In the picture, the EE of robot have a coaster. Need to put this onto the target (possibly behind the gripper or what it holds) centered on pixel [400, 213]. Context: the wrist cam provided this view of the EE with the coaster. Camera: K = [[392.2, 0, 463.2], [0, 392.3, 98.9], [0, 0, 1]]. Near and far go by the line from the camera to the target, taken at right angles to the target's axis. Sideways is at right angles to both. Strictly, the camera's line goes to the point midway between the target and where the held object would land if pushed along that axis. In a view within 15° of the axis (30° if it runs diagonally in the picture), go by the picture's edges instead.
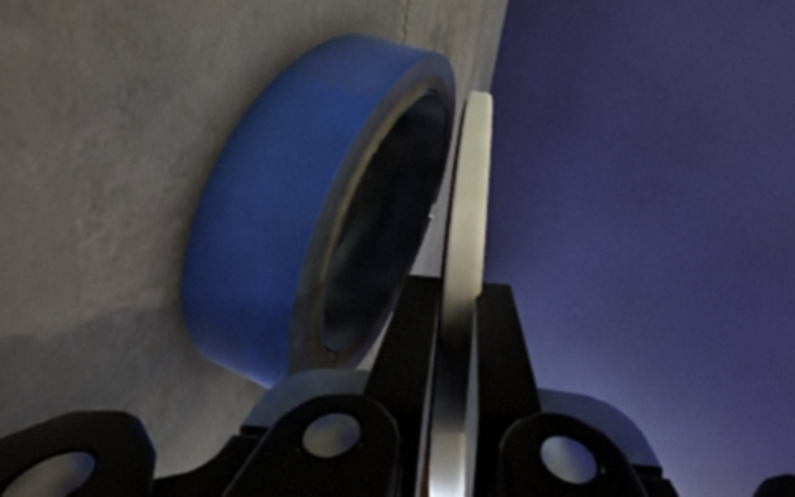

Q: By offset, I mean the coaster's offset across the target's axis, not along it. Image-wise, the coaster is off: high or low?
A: Low
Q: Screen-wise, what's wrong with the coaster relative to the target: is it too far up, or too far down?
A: It's too far down on the screen.
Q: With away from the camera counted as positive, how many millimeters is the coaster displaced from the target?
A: 11.5 mm
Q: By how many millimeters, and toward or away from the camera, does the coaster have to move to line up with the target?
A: 11.5 mm toward the camera.
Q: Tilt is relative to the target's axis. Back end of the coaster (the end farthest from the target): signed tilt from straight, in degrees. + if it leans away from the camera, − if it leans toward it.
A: 4°
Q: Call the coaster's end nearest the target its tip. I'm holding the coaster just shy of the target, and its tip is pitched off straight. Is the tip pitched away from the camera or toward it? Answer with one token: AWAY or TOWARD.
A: TOWARD
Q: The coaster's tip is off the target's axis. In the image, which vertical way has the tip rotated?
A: Down
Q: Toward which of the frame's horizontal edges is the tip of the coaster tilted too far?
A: Toward the bottom edge
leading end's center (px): (453, 261)
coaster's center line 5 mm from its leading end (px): (469, 262)
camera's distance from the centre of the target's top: 12.1 cm
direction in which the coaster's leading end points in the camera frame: [-1.00, -0.08, 0.06]
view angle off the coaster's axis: 87°
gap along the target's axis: 17.8 mm
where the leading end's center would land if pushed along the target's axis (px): (400, 241)
